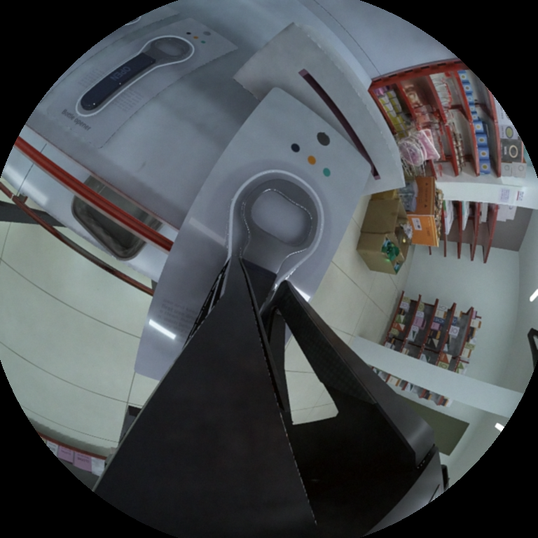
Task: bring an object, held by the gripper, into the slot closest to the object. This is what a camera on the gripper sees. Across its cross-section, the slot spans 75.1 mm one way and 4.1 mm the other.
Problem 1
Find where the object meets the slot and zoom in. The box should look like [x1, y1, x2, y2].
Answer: [170, 0, 480, 310]
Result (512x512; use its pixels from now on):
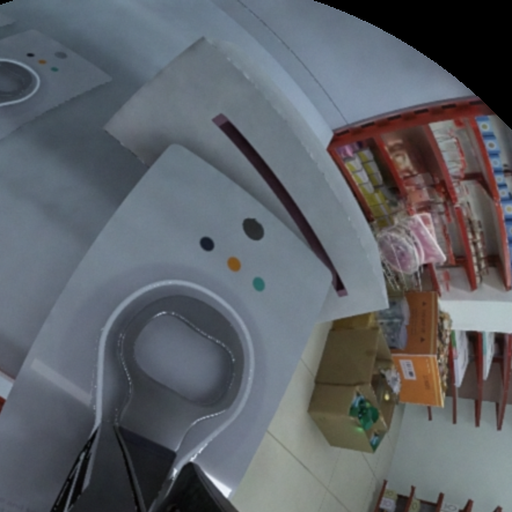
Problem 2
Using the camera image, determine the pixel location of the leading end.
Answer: (264, 208)
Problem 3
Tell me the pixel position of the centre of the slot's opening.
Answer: (294, 211)
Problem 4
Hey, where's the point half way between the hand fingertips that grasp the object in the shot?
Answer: (139, 462)
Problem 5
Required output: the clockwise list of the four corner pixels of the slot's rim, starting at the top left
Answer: (218, 126), (228, 120), (345, 289), (336, 291)
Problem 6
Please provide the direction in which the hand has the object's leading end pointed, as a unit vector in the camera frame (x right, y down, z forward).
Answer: [0.45, -0.89, -0.05]
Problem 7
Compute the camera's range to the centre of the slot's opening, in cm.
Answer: 12.1 cm
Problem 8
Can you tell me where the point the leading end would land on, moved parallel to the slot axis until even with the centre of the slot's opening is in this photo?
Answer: (266, 202)
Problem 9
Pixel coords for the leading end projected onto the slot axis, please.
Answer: (293, 217)
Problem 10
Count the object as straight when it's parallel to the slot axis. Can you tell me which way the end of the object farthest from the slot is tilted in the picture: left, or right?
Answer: Left
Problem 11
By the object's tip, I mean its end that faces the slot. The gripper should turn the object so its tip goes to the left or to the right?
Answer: So the tip goes to the left.
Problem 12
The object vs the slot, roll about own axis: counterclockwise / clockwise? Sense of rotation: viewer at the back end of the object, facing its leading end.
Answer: counterclockwise
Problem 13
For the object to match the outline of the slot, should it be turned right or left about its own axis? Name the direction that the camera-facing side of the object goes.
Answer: right
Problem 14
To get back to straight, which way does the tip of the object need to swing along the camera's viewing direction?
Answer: Away from the camera
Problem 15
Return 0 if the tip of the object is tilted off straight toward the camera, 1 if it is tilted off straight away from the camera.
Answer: 0
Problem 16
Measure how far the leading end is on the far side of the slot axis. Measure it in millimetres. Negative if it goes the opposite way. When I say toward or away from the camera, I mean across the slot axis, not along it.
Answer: -0.4
